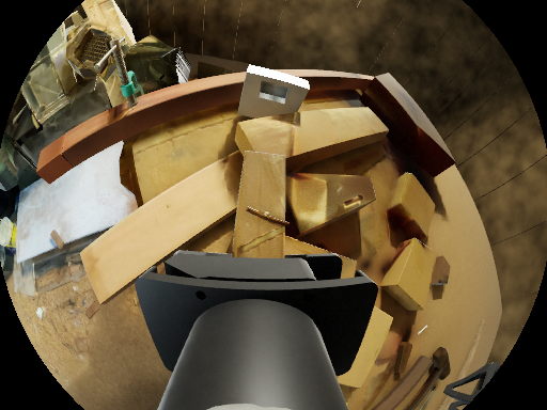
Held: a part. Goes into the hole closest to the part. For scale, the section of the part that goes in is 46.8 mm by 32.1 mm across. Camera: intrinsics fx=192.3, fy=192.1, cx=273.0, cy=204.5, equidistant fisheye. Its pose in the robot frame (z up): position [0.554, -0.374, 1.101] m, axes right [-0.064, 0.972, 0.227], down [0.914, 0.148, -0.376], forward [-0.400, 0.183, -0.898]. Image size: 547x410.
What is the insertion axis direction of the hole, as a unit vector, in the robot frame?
[-1.00, 0.00, 0.00]
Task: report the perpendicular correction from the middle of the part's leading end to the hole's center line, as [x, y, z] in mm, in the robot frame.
[0.0, -0.1, -0.1]
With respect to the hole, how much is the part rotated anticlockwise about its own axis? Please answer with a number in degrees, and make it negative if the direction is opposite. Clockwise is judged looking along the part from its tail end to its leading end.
8
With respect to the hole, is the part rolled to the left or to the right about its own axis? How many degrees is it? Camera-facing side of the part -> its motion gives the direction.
left, 8°
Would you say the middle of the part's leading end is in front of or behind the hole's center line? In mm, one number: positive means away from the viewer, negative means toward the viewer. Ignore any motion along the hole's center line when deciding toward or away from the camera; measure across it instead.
-0.1
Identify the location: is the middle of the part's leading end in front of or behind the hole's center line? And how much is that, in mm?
in front, 0.1 mm
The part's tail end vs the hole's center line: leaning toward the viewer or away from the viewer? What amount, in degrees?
toward, 2°
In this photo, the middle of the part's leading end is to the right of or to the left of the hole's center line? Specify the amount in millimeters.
right, 0.1 mm
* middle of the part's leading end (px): (265, 161)
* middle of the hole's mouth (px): (273, 92)
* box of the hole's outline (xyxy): [258, 80, 289, 103]
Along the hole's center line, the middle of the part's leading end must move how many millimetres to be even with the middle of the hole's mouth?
Unclear from this far: roughly 132 to 165 mm. A closer look would help.
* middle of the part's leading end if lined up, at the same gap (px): (265, 161)
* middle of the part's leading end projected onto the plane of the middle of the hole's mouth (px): (273, 92)
